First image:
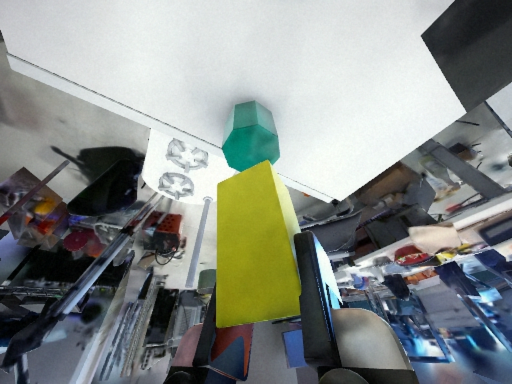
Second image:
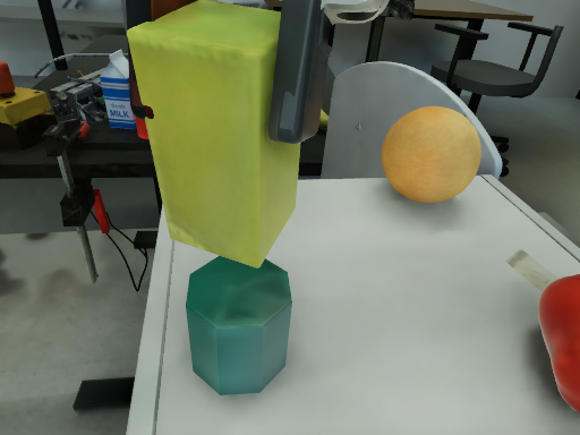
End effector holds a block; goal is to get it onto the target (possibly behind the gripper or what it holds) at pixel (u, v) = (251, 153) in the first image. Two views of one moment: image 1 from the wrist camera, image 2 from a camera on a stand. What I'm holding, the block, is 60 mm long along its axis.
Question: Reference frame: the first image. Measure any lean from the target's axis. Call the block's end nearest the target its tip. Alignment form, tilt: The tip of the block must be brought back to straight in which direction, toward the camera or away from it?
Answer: The tip must be brought back 6° away from the camera.

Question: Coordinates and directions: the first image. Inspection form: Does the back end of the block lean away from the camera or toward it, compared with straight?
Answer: The back end leans 6° away from the camera.

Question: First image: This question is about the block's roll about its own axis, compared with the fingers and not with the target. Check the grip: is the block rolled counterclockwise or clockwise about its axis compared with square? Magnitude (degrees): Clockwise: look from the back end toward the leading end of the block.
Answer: clockwise, 5°

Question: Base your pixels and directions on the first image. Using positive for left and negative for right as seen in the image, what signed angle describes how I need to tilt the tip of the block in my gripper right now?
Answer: -4°

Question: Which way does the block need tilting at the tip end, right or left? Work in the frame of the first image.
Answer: Right

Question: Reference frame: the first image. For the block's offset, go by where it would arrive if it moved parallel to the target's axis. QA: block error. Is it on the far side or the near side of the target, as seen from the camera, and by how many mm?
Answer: Far side, 1.8 mm

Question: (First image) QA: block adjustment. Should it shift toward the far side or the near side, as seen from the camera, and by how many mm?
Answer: Near side, 1.8 mm
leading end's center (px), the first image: [254, 186]
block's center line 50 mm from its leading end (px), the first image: [271, 287]
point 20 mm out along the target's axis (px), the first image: [253, 173]
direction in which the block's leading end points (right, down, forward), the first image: [-0.13, -0.79, 0.60]
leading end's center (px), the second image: [236, 223]
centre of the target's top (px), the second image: [239, 286]
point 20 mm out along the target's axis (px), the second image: [239, 243]
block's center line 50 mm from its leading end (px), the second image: [227, 66]
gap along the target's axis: 29.6 mm
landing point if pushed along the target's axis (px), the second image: [236, 289]
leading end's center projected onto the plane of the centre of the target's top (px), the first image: [252, 155]

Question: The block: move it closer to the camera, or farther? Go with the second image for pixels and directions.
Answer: Farther

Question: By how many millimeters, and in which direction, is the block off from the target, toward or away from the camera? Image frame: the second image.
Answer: 1.4 mm toward the camera
